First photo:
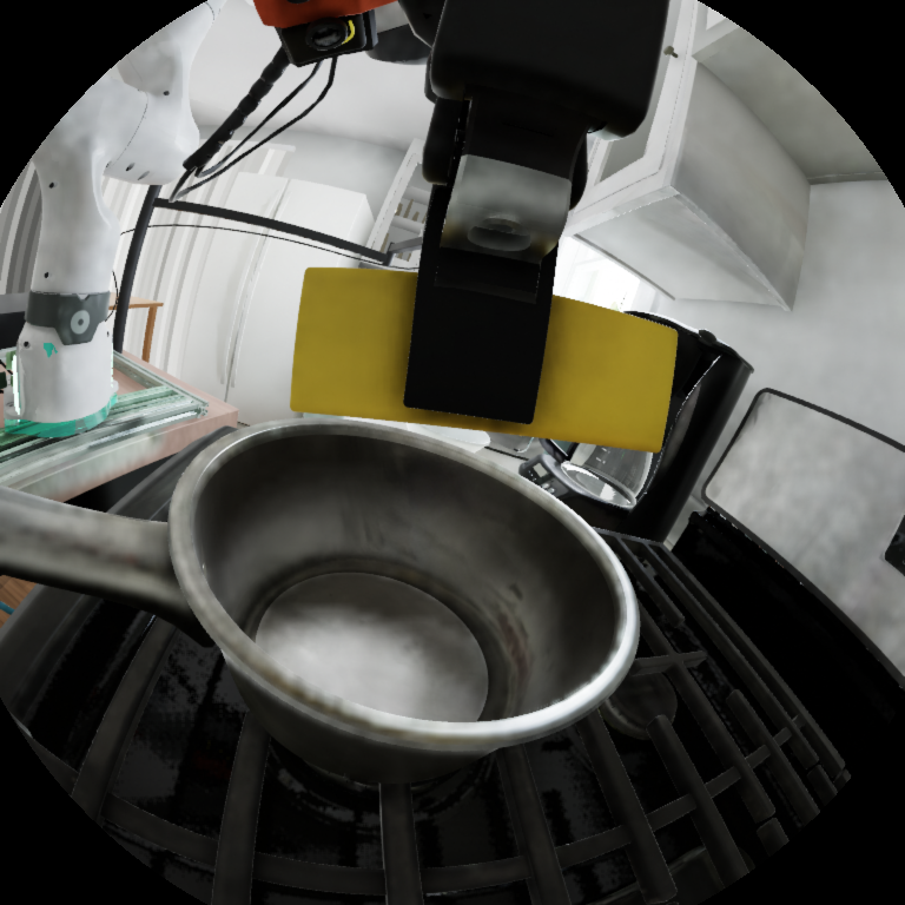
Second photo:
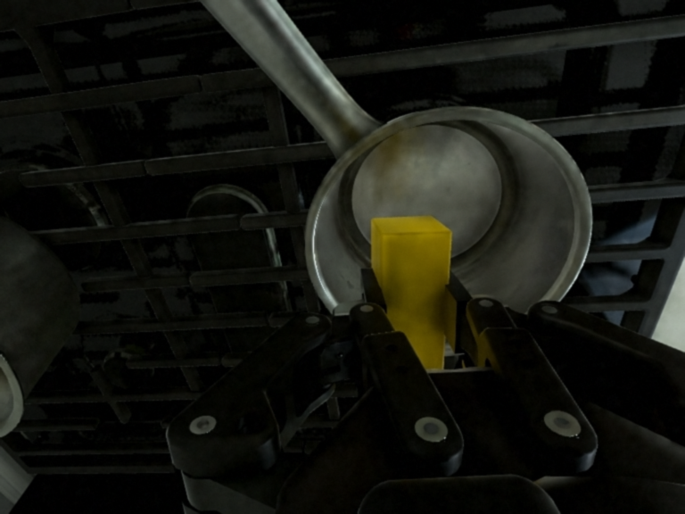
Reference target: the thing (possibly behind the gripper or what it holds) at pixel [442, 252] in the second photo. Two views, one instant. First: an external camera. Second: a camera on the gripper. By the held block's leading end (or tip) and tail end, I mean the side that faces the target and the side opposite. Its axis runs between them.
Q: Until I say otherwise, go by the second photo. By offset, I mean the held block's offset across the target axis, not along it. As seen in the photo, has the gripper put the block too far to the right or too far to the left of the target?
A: It has put it too far to the left.
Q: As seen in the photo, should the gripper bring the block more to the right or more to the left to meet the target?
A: It should bring it more to the right.
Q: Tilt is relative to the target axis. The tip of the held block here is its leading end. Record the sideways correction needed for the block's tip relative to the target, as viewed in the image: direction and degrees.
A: Right, 10°
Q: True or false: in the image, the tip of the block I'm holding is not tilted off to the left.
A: False
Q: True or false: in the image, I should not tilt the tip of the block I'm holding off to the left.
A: True
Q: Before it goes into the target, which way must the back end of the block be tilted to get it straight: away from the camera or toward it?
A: The back end must be tilted 11° away from the camera.
